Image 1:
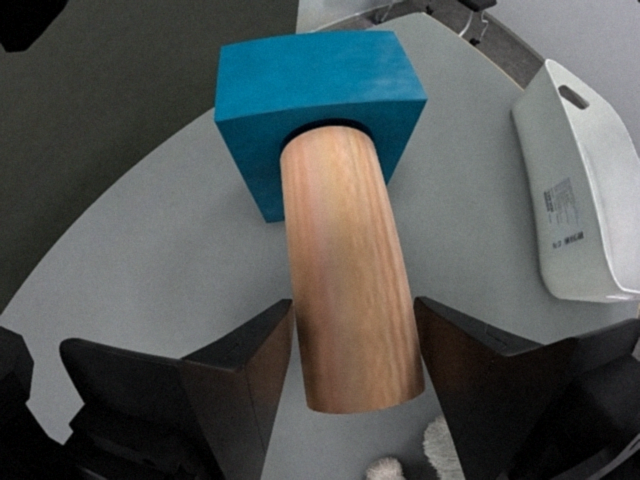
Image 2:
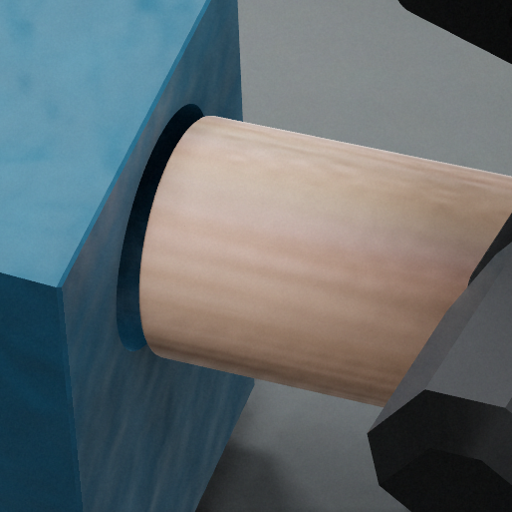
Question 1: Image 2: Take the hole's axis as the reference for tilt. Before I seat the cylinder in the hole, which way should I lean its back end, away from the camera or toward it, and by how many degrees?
Away from the camera, by 4 degrees.

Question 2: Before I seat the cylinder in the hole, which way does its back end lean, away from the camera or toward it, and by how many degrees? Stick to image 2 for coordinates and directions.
Toward the camera, by 4 degrees.

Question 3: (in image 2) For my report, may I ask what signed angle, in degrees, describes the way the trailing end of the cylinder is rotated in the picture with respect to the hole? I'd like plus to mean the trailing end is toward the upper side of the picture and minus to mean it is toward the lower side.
+2°

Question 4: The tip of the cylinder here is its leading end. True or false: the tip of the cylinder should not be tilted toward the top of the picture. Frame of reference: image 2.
False
